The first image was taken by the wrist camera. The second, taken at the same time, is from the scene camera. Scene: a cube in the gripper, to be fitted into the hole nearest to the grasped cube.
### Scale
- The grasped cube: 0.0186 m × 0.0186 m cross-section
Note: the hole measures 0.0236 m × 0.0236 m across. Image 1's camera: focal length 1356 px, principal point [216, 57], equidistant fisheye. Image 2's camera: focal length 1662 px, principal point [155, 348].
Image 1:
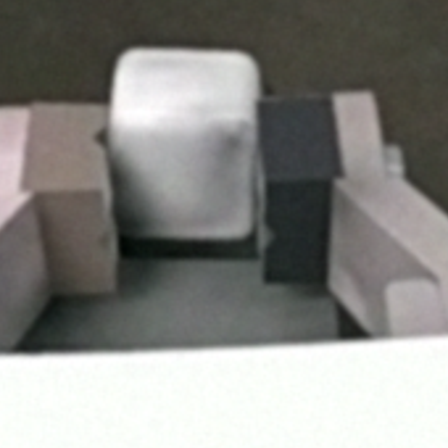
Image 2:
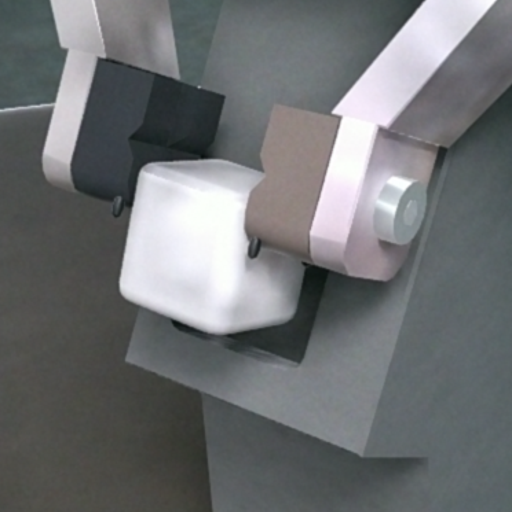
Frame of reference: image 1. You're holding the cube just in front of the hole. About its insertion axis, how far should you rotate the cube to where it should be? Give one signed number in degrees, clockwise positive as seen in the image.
-2°
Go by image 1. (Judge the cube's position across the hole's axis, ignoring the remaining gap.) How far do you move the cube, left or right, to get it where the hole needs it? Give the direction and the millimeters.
2 mm right
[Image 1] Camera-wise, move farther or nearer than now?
Farther
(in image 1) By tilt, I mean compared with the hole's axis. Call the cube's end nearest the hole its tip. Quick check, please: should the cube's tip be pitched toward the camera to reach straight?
No
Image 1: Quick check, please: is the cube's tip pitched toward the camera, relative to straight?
Yes
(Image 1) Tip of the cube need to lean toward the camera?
No
